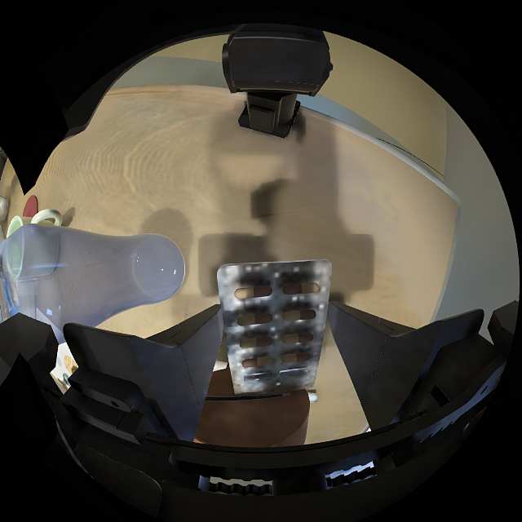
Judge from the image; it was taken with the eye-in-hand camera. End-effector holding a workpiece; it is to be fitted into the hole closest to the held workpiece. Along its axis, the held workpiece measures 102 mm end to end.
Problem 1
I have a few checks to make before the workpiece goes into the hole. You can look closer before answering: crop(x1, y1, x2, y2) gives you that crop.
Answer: crop(100, 180, 370, 450)
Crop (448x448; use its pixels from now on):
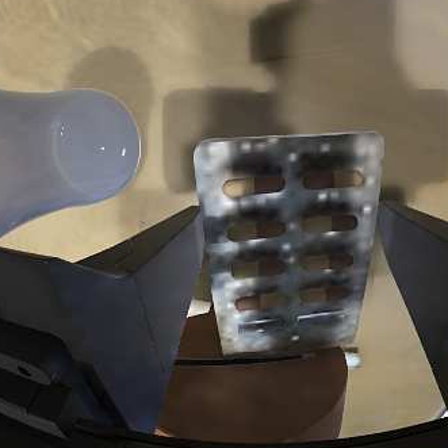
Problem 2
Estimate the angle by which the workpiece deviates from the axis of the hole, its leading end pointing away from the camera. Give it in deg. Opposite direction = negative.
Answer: +15
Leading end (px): (290, 352)
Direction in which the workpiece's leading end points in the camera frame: [0.03, 0.95, 0.30]
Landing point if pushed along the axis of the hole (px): (290, 356)
